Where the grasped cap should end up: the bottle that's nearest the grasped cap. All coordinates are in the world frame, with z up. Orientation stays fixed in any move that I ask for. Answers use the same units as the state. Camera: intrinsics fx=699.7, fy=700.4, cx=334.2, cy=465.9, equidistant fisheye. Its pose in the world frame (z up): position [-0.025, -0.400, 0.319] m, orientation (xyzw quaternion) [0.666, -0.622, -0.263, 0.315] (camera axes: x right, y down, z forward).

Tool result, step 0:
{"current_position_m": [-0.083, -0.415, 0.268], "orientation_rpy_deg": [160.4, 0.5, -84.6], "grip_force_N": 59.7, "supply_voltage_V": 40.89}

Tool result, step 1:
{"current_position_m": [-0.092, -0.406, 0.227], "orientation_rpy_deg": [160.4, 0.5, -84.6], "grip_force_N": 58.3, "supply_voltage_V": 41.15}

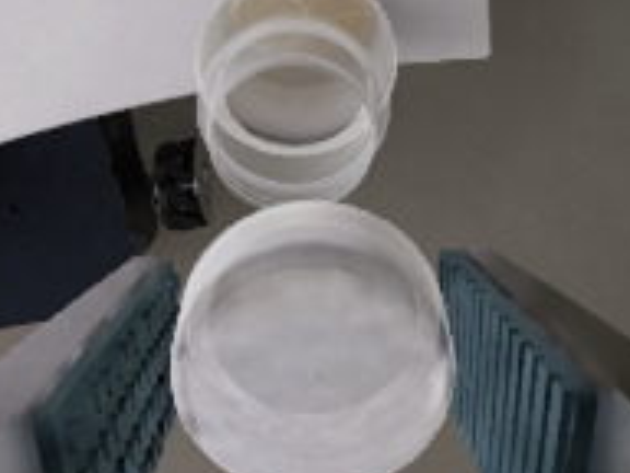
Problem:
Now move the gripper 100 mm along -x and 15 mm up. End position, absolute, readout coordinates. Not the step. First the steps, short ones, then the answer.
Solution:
Now at [-0.092, -0.406, 0.227]
Move by [-0.100, 0.000, 0.015]
x: -0.092 - 0.100 = -0.192
y: -0.406 + 0.000 = -0.406
z: 0.227 + 0.015 = 0.242
Answer: [-0.192, -0.406, 0.242]
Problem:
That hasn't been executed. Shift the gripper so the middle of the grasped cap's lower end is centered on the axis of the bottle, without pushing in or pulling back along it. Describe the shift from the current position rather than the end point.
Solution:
[0.016, 0.005, 0.000]
